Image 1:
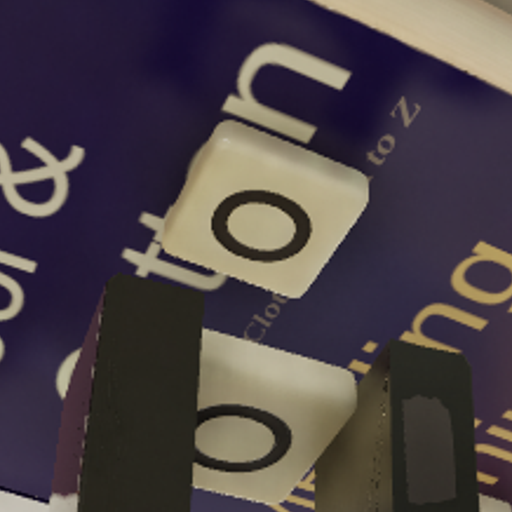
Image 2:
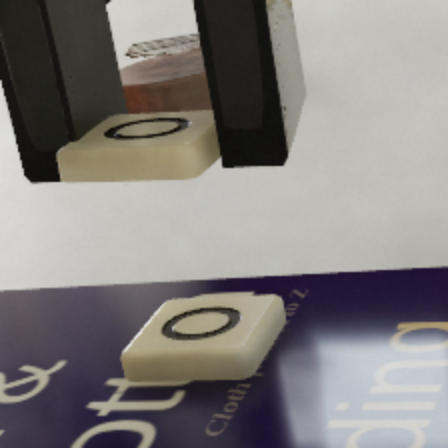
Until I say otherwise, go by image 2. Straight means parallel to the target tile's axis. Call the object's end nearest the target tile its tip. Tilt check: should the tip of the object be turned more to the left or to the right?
right
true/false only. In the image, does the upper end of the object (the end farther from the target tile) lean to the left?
false
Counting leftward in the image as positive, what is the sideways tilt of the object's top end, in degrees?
-4°
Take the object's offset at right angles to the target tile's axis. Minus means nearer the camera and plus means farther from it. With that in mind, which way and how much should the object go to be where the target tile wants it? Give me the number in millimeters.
+2.6 mm
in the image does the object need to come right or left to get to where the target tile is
right
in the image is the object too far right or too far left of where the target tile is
too far left
